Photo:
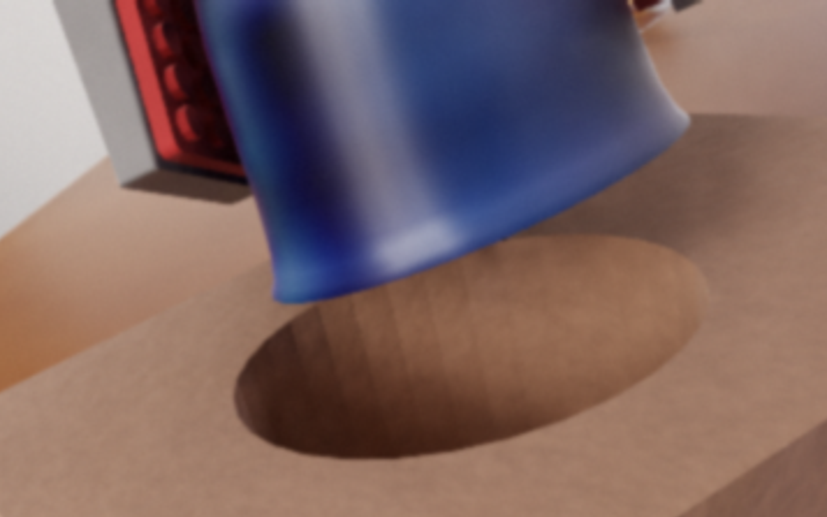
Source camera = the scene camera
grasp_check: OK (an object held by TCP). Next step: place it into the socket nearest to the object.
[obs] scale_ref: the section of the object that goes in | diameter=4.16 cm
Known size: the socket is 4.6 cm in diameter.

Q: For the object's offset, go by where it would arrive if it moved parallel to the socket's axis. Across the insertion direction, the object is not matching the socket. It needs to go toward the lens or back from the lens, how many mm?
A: Toward the lens, 6.5 mm.
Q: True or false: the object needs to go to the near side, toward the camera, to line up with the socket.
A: True
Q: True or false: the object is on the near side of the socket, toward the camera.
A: False
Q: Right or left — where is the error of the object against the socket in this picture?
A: Right
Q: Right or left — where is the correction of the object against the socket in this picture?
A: Left
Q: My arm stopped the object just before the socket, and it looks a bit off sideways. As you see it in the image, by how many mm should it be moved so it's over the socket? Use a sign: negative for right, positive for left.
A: +3.4 mm
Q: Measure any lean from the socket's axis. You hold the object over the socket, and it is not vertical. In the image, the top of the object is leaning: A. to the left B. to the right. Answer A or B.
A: A
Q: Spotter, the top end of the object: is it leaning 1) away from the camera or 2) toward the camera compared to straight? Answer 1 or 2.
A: 1
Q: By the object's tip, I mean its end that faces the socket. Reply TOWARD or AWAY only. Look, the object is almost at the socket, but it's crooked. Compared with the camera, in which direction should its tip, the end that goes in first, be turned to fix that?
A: AWAY
